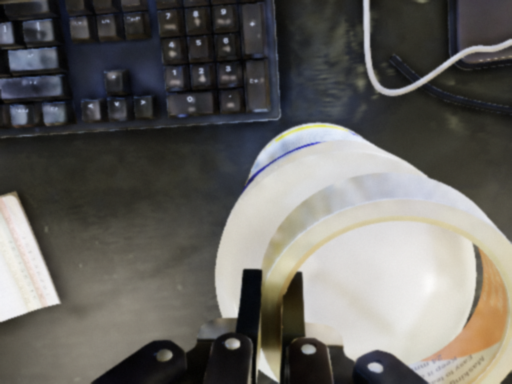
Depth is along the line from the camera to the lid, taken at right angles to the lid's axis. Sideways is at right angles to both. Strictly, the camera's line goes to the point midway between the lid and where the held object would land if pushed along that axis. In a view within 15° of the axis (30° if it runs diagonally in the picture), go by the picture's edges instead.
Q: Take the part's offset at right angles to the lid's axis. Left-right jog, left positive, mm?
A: 13.0 mm
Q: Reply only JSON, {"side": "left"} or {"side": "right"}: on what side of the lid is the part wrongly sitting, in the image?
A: {"side": "right"}
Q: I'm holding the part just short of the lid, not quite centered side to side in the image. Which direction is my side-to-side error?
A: Rightward.
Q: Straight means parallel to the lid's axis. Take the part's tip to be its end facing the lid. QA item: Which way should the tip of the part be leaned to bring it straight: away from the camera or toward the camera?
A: The tip should be leaned 10.8° away from the camera.
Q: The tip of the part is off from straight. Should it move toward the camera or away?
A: away
